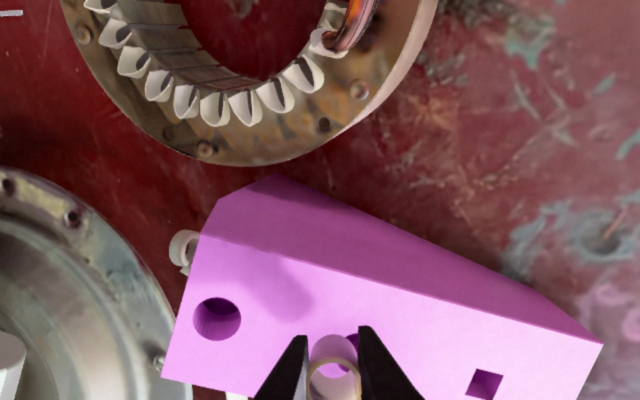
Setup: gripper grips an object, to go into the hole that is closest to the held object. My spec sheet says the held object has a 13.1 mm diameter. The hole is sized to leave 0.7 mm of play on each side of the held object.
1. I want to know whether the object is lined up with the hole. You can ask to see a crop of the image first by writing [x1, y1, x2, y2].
[250, 210, 440, 400]
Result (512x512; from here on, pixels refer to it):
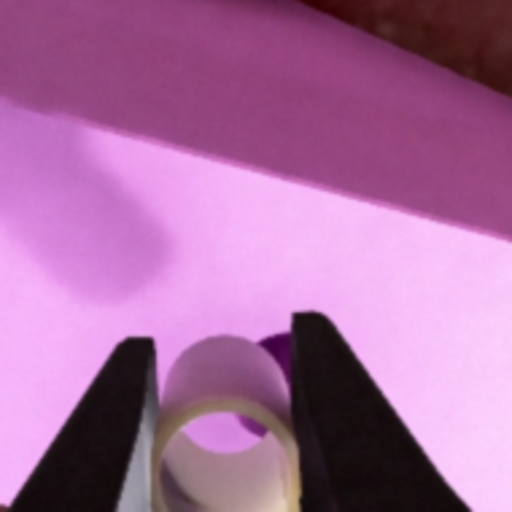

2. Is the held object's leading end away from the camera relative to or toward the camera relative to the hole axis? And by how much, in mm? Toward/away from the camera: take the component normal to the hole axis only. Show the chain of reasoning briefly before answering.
Leading end at (225, 398), hole at (288, 387)
Gap along the axis ≈ 13.4 mm
Pushed straight in, it lands at (211, 331)
Its miss has a component of 73.5 px toward the camera
Scale that way ≈ 7.64 px/mm
Offset = 73.5 / 7.64 = 9.6 mm
Answer: toward, 9.6 mm

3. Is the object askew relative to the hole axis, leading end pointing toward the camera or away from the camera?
away

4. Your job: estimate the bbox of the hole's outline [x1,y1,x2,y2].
[227, 332, 349, 441]

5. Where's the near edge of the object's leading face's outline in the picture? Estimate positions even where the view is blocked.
(210, 335)

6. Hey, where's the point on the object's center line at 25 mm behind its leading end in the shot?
(225, 473)

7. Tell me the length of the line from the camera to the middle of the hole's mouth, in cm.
15.2 cm

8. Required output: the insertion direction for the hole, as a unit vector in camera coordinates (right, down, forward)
[-0.09, -0.24, 0.97]

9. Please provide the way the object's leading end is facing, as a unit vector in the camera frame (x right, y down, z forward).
[0.03, 0.09, 1.00]
